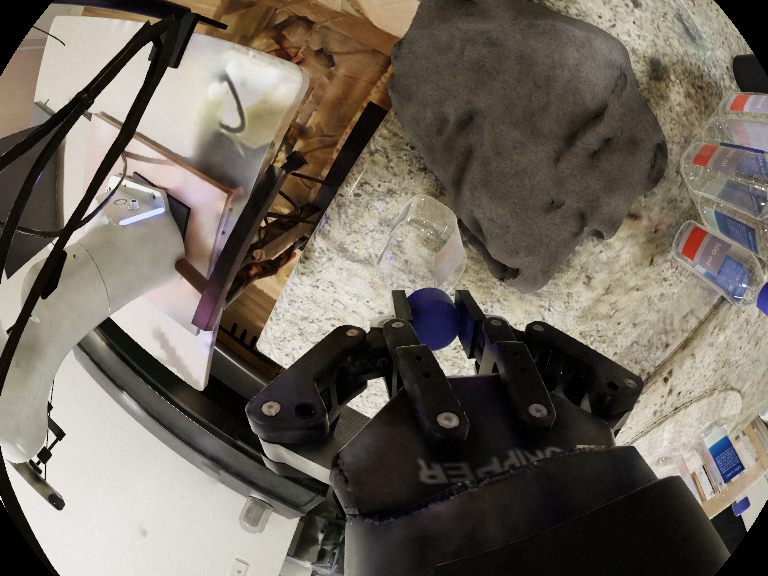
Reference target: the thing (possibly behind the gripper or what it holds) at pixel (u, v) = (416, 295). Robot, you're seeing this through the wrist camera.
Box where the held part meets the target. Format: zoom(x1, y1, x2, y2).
zoom(370, 250, 470, 350)
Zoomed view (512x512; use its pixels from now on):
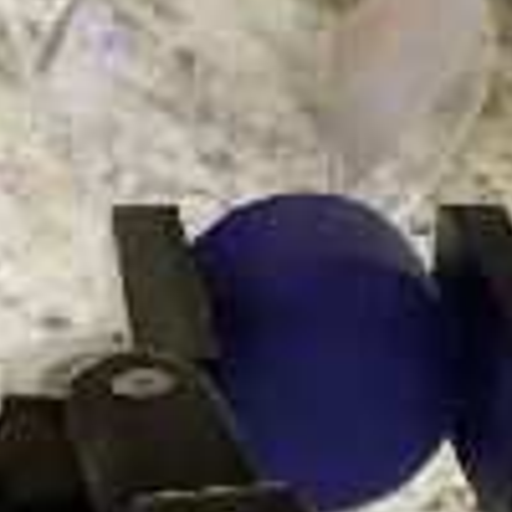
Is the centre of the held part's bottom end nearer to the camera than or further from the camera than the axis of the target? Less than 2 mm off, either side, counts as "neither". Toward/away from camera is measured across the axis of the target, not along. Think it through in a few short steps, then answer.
Leading end at (294, 319), target at (236, 233)
Gap along the axis ≈ 13.9 mm
Pushed straight on, it lands at (299, 259)
Its miss has a component of 18.5 px further from the camera
Scale that way ≈ 7.34 px/mm
Offset = 18.5 / 7.34 = 2.5 mm
Final answer: further
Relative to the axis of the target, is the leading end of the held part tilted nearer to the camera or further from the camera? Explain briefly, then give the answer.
Leading end at (294, 319)
20 mm back along its center line: (329, 409)
If it were straight, that would be at (285, 422)
The difference has a component of 15.7 px nearer to the camera
At about 8.13 px/mm, that's 15.7 / 8.13 = 1.9 mm
Its tail end leans asin(1.9 / 20) = 5° that way, so its leading end points further from the camera
Final answer: further
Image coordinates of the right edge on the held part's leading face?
(428, 322)
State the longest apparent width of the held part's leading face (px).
278
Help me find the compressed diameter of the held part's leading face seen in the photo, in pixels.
242
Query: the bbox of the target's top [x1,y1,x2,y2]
[130, 135, 341, 323]
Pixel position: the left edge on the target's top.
(129, 220)
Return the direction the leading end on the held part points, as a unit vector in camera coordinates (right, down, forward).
[-0.05, -0.38, 0.92]
